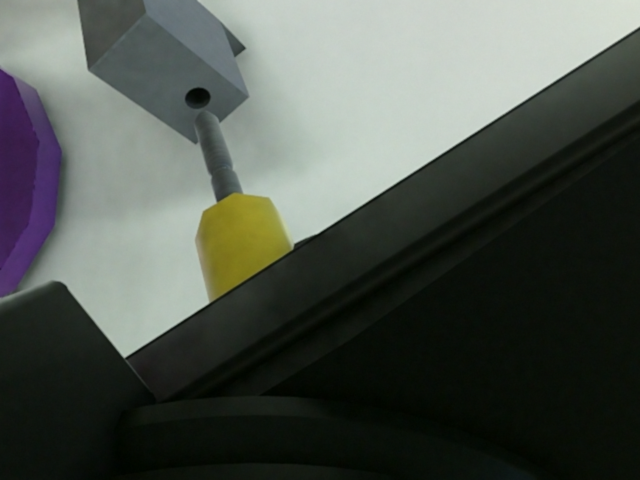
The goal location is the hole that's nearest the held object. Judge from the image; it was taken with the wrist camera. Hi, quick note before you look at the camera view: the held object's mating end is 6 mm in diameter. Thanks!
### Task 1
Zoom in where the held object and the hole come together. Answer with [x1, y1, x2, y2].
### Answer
[70, 0, 340, 270]
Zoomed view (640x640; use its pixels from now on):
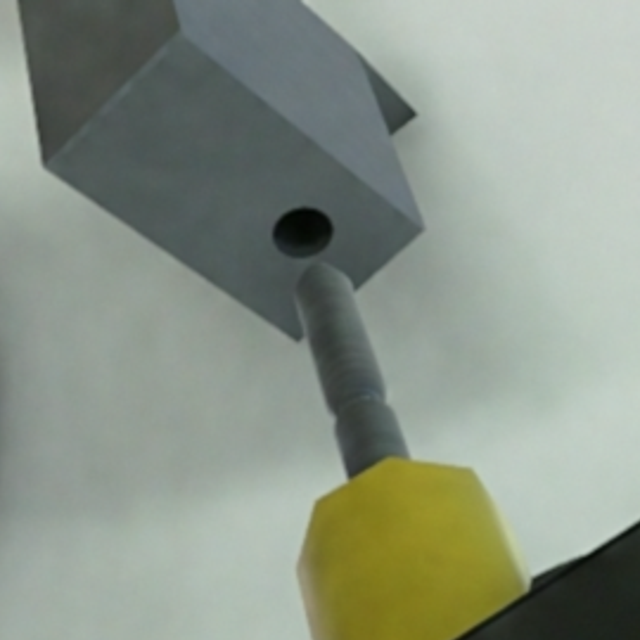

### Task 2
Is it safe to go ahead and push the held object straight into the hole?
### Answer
No. Tilt the held object's rear end 8.7° away from the camera, pivoting on its leading end. Shift the held object 7.5 mm away from the camera. Then push it straight in.

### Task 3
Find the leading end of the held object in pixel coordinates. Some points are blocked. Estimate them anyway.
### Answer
(317, 275)

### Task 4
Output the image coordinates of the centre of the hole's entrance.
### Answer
(303, 233)

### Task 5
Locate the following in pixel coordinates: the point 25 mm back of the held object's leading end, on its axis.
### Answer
(358, 401)

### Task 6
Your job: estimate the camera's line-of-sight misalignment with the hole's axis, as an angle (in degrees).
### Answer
36.4

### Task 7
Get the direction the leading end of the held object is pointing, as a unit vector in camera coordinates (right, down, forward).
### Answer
[-0.27, -0.60, 0.75]

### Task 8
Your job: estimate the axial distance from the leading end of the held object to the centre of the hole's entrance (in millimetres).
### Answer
17.9

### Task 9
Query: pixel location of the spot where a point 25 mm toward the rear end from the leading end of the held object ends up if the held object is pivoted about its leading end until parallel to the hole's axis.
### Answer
(367, 432)

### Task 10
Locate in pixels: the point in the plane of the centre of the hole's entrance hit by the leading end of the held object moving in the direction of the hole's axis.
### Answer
(287, 179)
